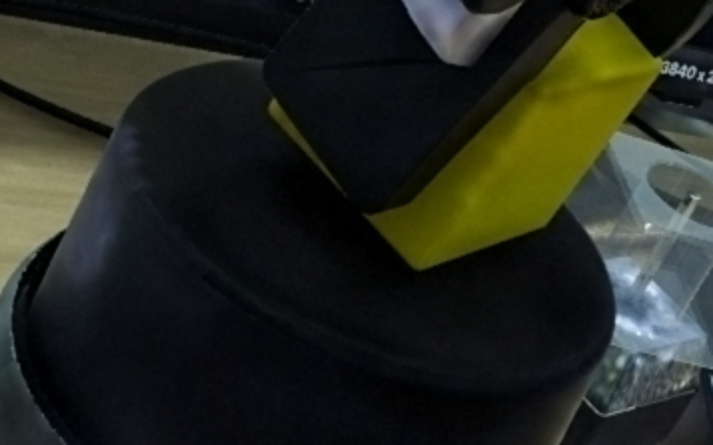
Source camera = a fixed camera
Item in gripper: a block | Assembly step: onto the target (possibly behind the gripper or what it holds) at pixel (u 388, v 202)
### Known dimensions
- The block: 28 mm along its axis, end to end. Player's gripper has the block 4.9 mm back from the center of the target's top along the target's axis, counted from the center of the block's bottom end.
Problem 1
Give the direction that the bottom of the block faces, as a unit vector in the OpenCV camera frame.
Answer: [-0.57, 0.67, 0.48]

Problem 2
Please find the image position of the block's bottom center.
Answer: (410, 172)

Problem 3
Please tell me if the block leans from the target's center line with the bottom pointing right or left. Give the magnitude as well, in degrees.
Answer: Left, 7°

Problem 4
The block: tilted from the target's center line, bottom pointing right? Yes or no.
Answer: No

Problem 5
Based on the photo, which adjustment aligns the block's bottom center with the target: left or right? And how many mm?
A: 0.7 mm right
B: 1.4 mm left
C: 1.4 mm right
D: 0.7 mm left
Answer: D

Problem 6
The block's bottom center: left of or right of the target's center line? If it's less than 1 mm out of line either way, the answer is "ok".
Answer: ok

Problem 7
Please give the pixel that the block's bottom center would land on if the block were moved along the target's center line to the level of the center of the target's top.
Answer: (394, 204)

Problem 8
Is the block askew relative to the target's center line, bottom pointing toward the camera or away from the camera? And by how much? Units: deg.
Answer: Away, 5°

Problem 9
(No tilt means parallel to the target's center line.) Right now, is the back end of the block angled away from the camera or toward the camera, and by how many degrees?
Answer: Toward the camera, 5 degrees

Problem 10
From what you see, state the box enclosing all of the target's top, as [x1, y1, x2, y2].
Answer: [131, 53, 616, 375]
